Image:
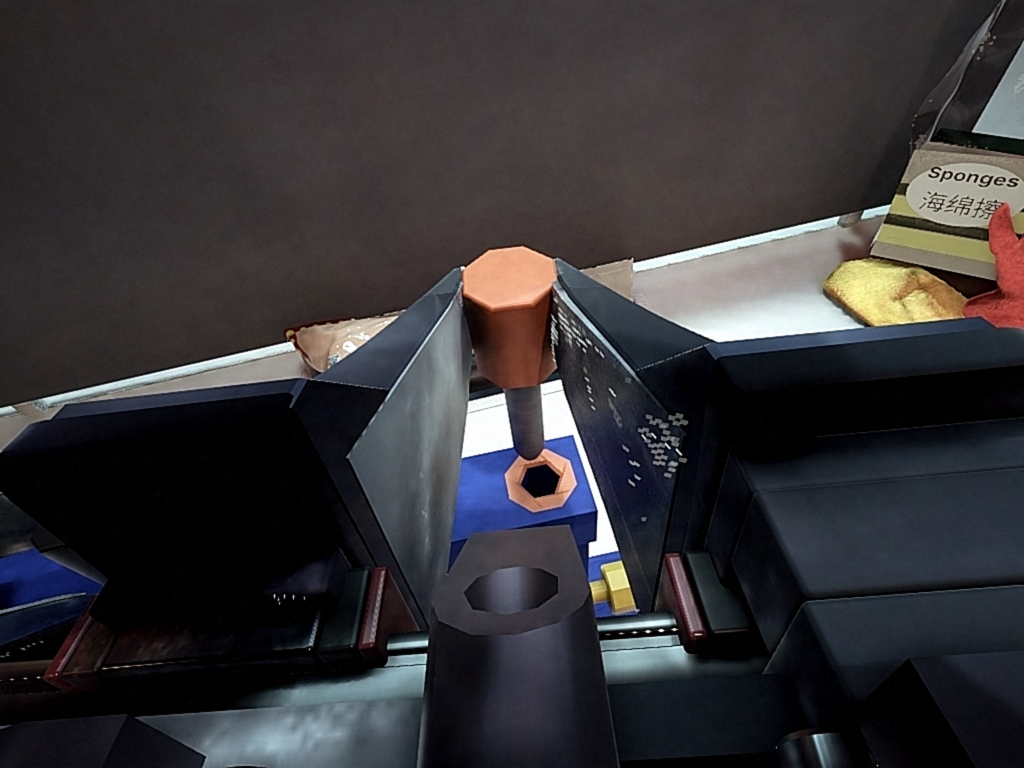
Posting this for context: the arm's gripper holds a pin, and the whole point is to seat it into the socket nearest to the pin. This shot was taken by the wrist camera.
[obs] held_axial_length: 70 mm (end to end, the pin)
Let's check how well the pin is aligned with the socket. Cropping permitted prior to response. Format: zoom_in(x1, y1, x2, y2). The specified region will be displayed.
zoom_in(460, 380, 620, 540)
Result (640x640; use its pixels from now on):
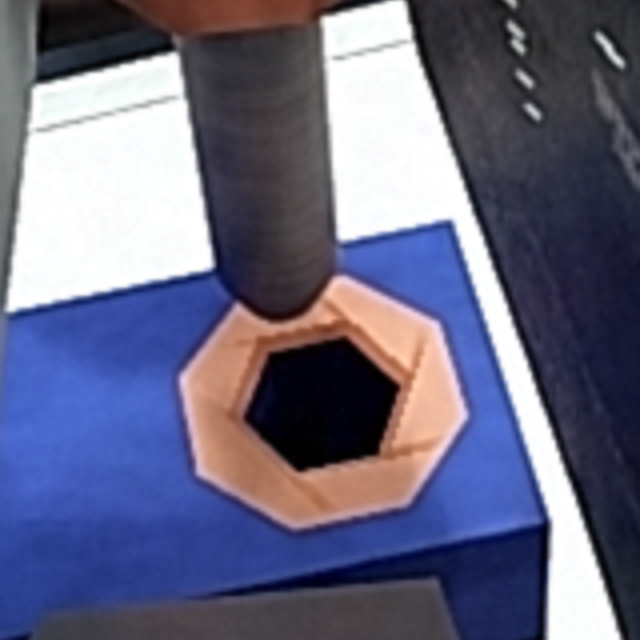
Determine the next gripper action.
Tilt the pin's upper end 3° to the far side, pivoting on its lower end. Shift the pin 2 mm right and 4 mm to the near side. Then slide it straight in.
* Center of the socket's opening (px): [320, 396]
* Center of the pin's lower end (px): [280, 288]
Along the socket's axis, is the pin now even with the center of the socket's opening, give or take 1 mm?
No
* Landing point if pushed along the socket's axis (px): [289, 353]
